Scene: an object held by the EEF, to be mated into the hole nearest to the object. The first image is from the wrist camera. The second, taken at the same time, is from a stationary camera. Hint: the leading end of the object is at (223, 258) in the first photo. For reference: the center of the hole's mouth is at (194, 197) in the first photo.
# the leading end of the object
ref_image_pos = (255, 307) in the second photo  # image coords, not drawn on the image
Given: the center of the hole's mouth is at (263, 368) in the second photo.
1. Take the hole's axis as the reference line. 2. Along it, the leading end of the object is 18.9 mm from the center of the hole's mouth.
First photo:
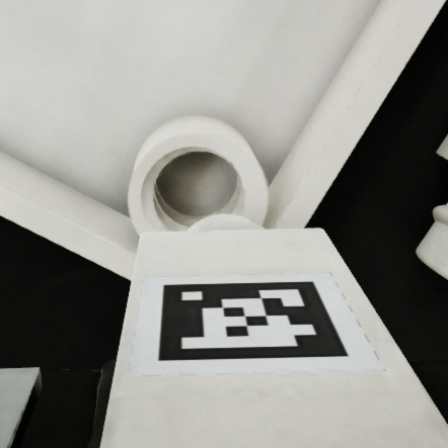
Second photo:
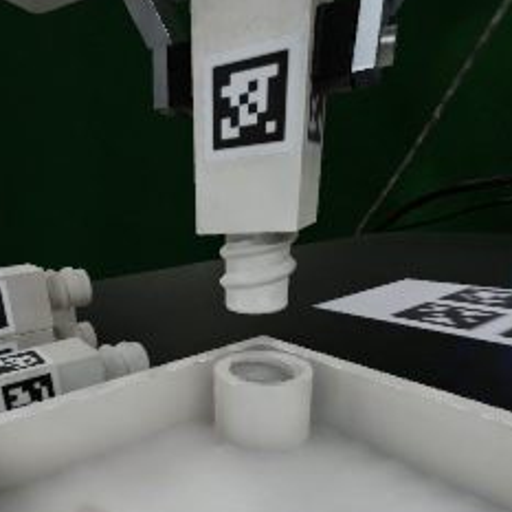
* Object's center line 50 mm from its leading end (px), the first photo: (245, 394)
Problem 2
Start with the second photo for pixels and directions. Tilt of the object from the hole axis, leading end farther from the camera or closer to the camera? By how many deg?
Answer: 0.0 deg
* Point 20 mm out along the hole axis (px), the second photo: (265, 310)
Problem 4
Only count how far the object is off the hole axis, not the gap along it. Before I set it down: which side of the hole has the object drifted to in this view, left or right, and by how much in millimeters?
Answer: Left, 3.1 millimeters
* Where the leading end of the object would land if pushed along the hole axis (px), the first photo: (218, 229)
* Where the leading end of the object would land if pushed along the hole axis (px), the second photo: (254, 358)
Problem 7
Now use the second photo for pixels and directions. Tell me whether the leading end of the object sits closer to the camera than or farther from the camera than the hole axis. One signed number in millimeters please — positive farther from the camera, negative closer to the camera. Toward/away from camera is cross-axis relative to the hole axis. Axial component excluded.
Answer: 9.1
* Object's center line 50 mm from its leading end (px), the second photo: (260, 142)
